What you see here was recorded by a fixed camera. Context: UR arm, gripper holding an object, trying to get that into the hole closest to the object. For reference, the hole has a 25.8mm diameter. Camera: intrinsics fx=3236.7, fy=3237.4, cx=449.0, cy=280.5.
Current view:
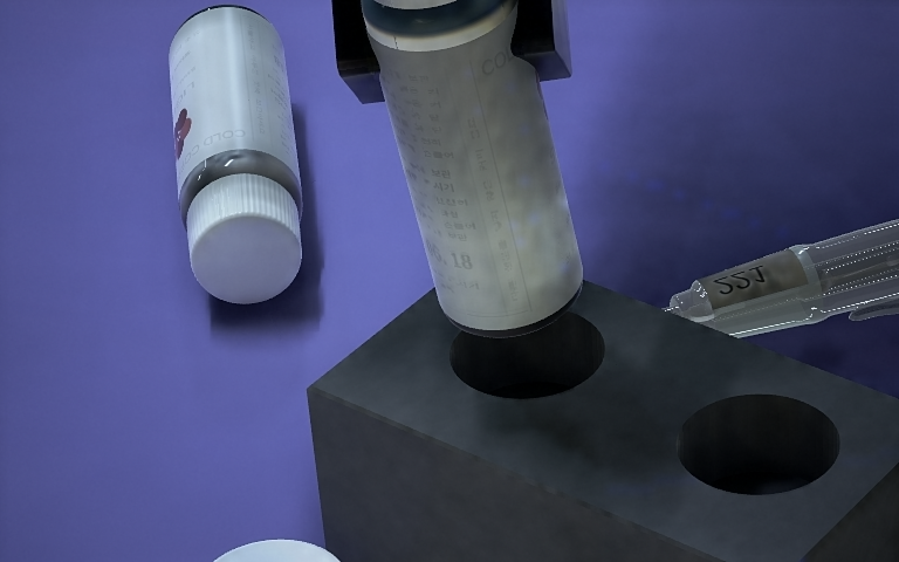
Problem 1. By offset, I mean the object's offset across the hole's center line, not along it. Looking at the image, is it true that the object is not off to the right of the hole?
Yes
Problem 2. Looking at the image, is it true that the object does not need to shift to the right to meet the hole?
No
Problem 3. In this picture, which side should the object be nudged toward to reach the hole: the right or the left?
It should be nudged toward the right.
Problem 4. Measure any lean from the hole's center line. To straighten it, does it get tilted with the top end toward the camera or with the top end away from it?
Top away
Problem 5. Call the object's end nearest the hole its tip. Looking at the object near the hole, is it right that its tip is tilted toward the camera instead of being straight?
No
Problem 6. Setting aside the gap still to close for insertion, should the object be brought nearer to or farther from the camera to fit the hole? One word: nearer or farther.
farther
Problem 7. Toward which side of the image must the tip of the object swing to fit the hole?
Left
